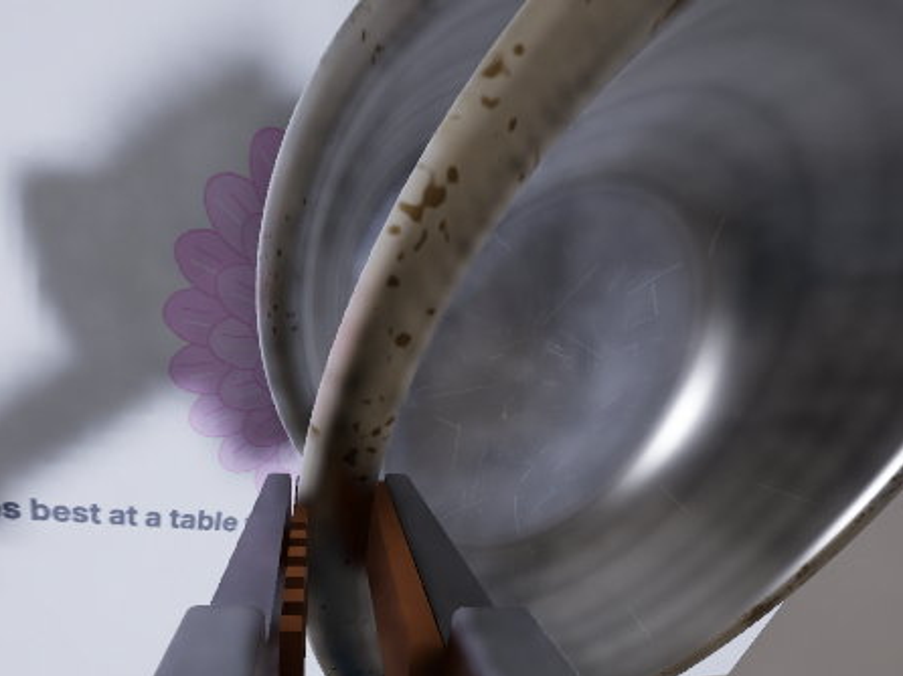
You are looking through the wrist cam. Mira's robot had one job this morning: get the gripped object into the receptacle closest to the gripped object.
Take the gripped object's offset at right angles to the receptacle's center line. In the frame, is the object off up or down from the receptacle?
down
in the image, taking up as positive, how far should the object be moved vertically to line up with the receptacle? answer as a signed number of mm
+25 mm
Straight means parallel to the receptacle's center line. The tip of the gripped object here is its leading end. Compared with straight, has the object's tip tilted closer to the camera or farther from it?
Closer to the camera.
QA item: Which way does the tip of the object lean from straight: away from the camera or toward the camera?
The tip leans 7° toward the camera.
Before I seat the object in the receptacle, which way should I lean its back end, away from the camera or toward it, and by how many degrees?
Toward the camera, by 7 degrees.
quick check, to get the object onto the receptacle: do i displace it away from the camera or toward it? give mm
away from the camera, 2 mm
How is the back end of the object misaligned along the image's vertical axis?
Tilted down
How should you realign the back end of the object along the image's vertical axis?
Tilt it up
